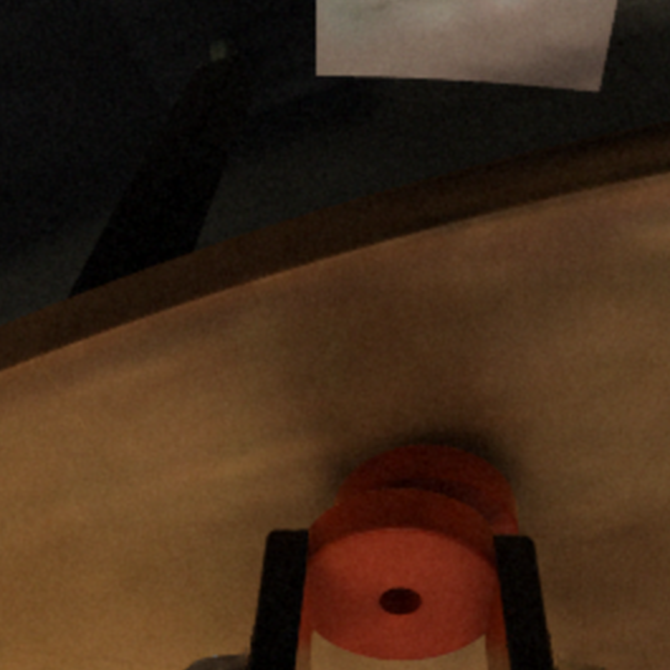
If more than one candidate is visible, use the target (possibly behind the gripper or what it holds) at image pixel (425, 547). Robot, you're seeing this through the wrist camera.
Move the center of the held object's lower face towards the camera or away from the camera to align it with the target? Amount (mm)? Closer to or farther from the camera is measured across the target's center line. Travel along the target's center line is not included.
Away, 7.2 mm
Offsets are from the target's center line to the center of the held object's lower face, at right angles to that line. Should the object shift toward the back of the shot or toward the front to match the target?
Toward the back
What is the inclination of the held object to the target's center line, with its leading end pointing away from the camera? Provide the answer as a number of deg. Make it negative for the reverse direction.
-1.2
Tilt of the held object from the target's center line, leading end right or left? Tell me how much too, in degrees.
0.0°
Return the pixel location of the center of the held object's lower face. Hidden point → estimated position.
(401, 558)
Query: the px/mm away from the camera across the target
3.6
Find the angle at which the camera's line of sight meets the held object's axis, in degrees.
47.9°
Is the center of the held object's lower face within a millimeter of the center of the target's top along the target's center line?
No
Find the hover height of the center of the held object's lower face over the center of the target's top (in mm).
9.6 mm
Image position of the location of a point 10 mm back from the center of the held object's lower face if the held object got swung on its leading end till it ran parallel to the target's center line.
(400, 599)
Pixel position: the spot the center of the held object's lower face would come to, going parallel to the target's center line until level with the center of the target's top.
(401, 521)
